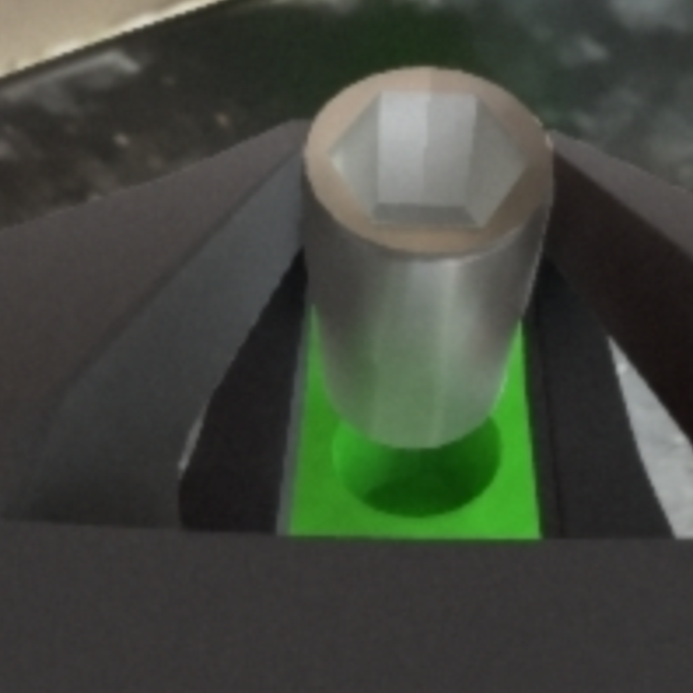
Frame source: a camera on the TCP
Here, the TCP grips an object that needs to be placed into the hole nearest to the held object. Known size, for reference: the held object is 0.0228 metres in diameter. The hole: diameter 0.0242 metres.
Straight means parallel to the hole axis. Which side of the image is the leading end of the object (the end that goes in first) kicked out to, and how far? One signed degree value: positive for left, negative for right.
3°
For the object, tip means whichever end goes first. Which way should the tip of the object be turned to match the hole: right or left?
Right
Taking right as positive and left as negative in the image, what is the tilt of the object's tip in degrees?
-3°
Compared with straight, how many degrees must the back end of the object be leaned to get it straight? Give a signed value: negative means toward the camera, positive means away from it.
+14°
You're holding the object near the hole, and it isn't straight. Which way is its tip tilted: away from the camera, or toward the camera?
away
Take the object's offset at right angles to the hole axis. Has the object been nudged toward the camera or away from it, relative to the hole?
Toward it
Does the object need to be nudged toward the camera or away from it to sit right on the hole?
Away from it
